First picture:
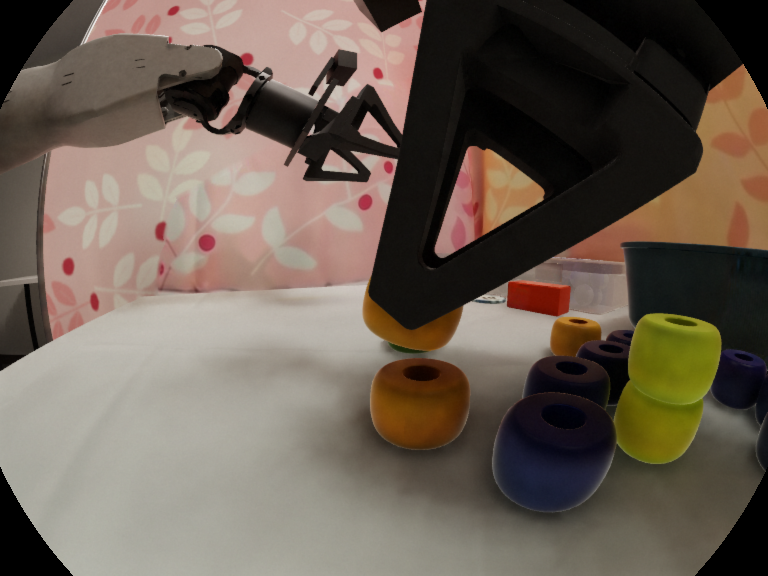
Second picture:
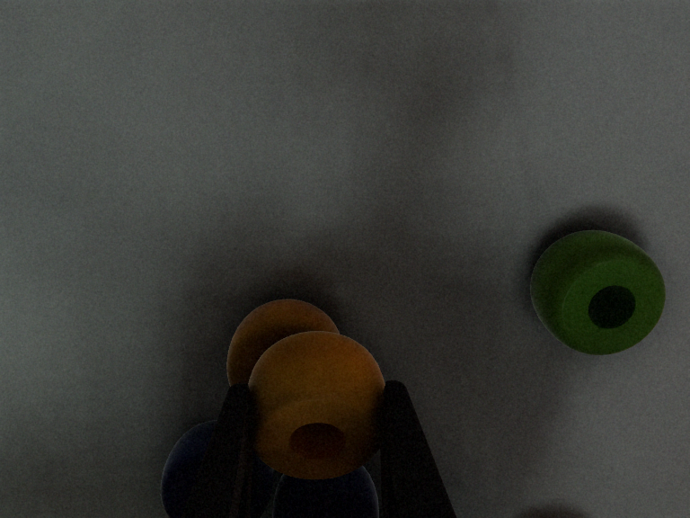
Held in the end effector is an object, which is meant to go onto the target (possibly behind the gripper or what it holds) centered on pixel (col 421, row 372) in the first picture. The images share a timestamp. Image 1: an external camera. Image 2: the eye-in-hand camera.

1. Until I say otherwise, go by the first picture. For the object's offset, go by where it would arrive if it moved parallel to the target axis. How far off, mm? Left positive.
5.3 mm
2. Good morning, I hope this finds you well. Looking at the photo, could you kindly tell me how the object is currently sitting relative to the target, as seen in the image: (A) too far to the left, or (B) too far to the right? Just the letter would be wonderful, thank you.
A
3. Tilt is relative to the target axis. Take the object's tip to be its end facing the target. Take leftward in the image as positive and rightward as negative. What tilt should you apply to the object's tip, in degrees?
-14.8°
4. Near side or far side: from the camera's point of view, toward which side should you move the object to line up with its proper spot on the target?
Near side
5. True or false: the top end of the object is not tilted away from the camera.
True
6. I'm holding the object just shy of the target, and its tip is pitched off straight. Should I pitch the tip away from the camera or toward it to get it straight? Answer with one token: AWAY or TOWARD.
TOWARD
